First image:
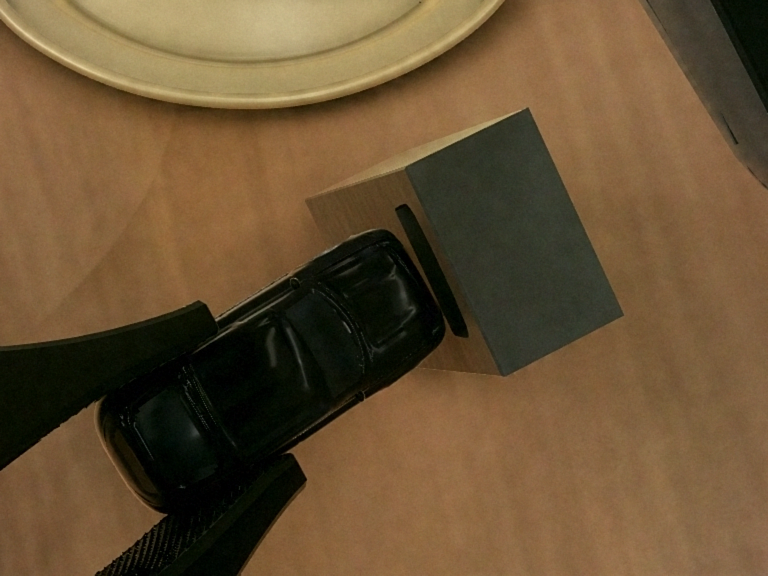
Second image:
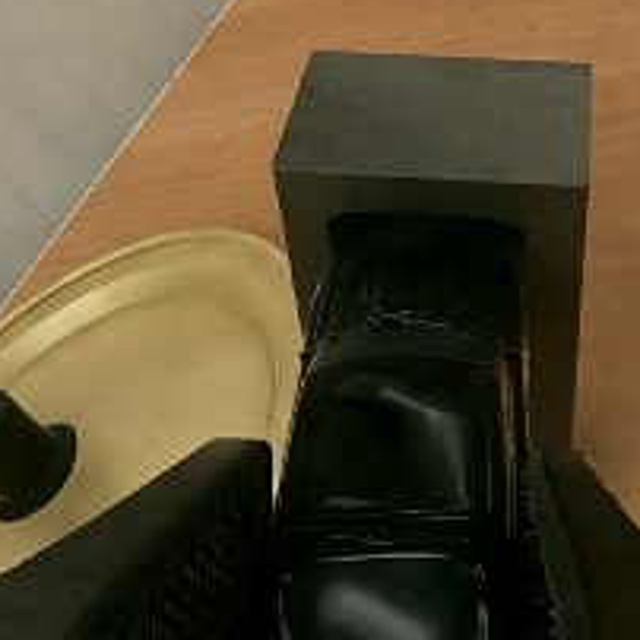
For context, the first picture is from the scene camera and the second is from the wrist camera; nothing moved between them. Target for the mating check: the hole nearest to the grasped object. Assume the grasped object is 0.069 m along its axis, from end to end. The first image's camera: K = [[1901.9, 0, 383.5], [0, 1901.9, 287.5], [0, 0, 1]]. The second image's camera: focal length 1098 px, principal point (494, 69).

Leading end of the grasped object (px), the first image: (420, 276)
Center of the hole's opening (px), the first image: (432, 271)
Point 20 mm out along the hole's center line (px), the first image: (341, 316)
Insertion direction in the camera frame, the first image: [0.87, -0.43, 0.21]
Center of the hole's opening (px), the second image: (426, 246)
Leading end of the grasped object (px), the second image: (423, 258)
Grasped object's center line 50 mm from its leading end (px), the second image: (398, 598)
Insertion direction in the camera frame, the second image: [0.08, -0.62, 0.78]
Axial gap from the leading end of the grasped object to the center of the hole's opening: 2.8 mm
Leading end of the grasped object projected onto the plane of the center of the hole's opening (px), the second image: (425, 244)
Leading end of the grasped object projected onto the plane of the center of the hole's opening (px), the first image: (433, 270)

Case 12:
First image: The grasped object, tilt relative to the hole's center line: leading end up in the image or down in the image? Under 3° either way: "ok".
Up

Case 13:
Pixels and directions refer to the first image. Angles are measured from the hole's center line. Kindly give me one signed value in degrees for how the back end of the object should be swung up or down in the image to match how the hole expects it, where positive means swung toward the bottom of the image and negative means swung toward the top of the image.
-5°

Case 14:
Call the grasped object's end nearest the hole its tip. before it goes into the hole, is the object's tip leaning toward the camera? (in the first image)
no
